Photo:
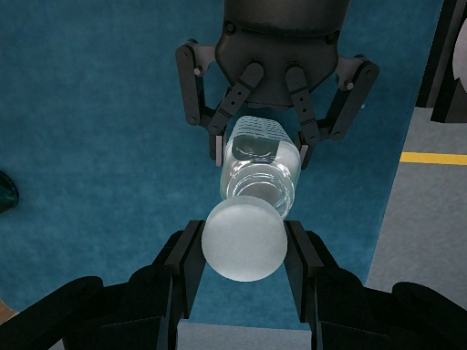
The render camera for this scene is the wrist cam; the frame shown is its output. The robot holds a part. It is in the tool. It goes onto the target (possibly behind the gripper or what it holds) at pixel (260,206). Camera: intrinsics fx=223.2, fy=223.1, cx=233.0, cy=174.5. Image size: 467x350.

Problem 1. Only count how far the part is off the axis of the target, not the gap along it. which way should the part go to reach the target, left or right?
right

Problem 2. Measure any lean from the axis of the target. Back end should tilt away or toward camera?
away

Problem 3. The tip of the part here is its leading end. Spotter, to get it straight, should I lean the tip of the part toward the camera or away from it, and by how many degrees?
Toward the camera, 7°

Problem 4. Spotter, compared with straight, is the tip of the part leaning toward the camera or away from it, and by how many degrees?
Away from the camera, 7°
